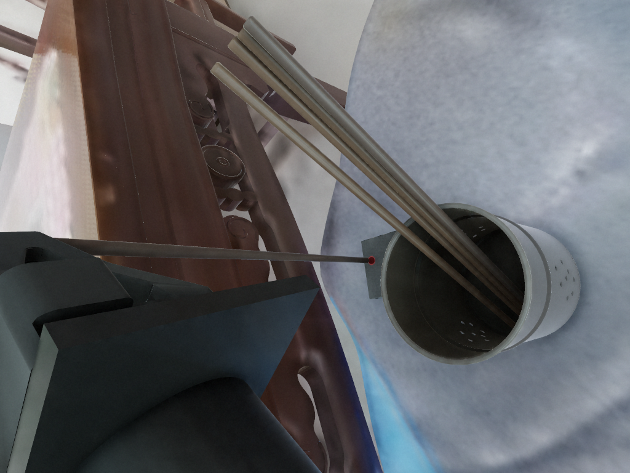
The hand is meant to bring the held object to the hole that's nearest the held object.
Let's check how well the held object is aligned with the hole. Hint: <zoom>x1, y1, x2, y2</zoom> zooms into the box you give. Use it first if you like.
<zoom>310, 210, 410, 310</zoom>
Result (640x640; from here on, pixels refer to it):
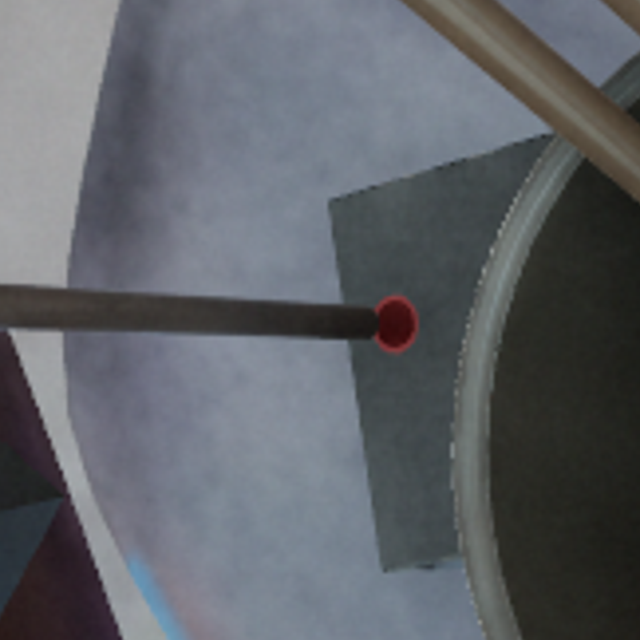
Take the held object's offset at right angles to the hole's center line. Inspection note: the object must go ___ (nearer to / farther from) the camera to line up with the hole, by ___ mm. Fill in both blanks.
Farther from, 2.7 mm
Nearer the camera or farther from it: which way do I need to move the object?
Farther from it.
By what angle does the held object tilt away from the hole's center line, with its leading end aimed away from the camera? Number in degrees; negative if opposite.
0
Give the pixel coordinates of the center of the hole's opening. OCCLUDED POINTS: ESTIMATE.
x=394, y=324
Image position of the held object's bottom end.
x=369, y=323
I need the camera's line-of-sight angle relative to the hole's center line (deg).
38°
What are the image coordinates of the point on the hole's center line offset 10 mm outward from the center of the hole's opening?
x=339, y=321
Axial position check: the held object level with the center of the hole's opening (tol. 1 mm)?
No
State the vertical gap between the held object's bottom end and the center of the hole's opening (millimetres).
7.9 mm
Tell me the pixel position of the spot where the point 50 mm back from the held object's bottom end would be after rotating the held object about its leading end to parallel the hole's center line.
x=52, y=305
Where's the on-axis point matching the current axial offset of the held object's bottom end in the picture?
x=351, y=321
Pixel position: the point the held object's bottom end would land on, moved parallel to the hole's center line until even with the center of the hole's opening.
x=413, y=325
